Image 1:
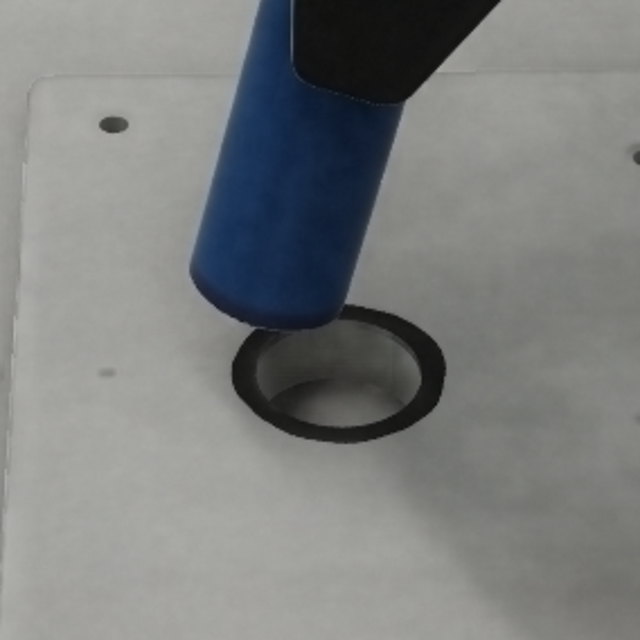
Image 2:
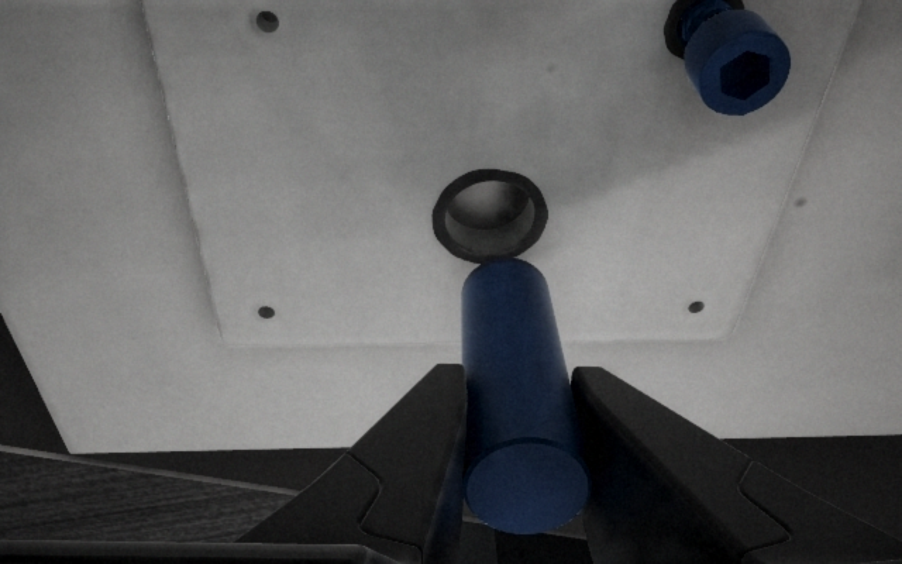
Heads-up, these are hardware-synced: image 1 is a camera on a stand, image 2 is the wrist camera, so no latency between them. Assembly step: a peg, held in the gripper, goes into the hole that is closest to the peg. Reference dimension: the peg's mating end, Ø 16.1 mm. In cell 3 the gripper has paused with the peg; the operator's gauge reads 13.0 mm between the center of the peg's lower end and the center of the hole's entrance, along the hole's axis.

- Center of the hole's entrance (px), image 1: (338, 371)
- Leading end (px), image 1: (266, 286)
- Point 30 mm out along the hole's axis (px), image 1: (346, 134)
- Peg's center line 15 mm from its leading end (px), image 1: (302, 161)
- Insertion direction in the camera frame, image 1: [-0.02, 0.82, 0.56]
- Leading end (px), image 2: (504, 295)
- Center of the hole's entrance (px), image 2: (490, 219)
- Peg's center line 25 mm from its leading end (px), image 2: (514, 373)
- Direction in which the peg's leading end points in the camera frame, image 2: [0.01, -0.47, 0.89]
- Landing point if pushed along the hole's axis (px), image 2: (497, 251)
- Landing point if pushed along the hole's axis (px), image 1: (264, 385)
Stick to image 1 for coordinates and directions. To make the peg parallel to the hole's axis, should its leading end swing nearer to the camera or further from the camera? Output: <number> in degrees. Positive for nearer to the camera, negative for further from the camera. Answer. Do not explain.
-5
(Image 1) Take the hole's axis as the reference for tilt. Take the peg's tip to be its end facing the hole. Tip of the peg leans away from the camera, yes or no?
No
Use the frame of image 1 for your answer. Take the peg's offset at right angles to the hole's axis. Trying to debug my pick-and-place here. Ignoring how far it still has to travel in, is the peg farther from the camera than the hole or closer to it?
Closer
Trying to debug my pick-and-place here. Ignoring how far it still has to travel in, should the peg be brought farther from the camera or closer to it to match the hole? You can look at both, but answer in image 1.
Farther
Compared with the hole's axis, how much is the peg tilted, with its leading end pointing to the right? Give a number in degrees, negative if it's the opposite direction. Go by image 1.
-13
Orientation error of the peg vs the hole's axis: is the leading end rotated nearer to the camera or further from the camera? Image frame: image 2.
Further
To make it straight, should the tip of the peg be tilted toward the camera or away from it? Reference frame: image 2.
The tip should be tilted 14° toward the camera.
